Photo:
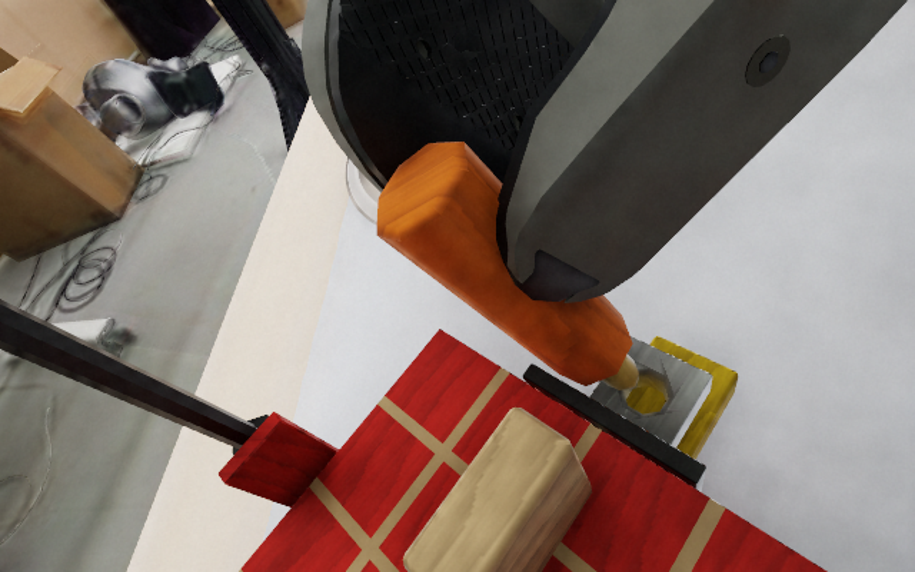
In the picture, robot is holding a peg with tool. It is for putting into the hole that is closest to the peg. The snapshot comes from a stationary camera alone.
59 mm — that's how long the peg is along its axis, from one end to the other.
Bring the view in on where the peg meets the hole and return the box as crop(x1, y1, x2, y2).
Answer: crop(530, 270, 710, 450)
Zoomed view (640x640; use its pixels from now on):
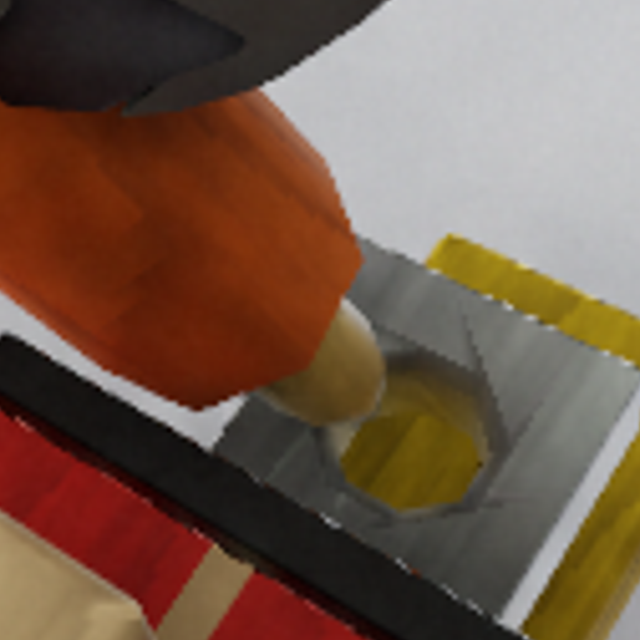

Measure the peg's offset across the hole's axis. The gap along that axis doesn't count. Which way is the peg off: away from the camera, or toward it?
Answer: away
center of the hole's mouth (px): (408, 431)
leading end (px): (352, 393)
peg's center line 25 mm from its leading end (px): (119, 181)
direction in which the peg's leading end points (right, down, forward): [0.62, 0.49, 0.62]
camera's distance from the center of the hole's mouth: 9.6 cm
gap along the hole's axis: 0.12 cm
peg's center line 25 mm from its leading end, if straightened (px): (314, 141)
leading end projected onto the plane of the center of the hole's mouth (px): (353, 402)
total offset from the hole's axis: 0.30 cm
